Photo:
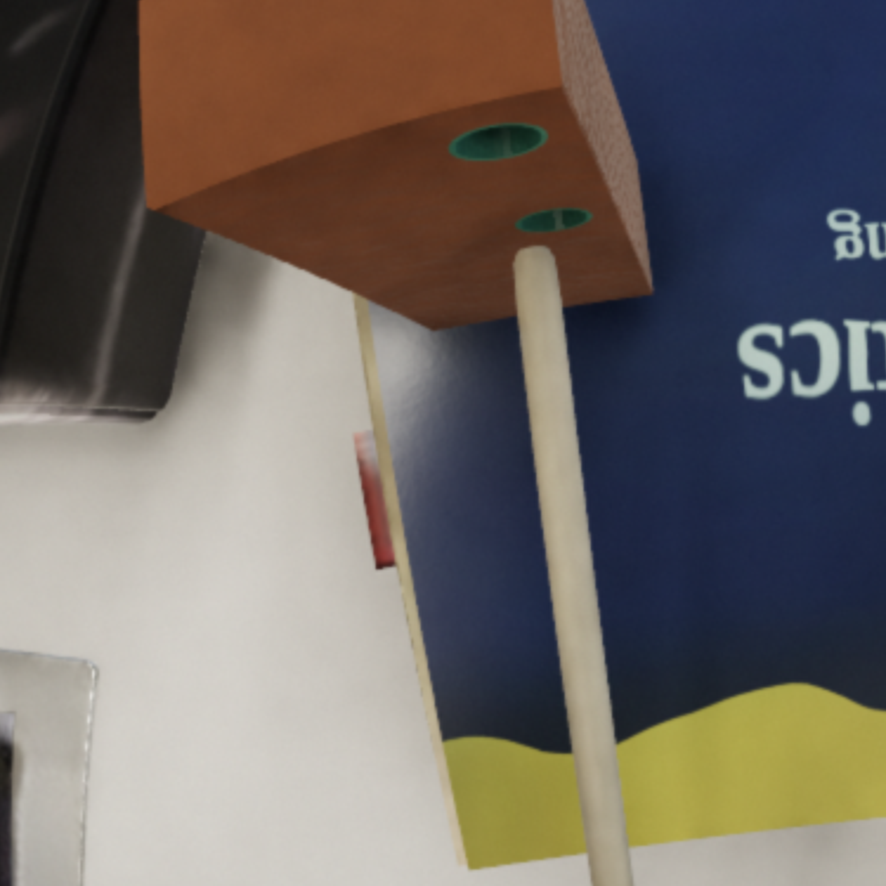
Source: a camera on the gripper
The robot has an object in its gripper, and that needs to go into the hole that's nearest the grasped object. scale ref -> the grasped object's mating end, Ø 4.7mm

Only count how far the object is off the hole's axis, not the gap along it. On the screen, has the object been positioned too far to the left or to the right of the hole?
It has been positioned too far to the left.
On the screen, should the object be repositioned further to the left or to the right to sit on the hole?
It should be repositioned further to the right.
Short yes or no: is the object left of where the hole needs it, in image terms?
Yes
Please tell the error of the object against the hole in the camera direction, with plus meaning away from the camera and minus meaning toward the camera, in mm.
-2.5 mm
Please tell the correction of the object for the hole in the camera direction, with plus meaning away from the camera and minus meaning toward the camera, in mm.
+2.5 mm
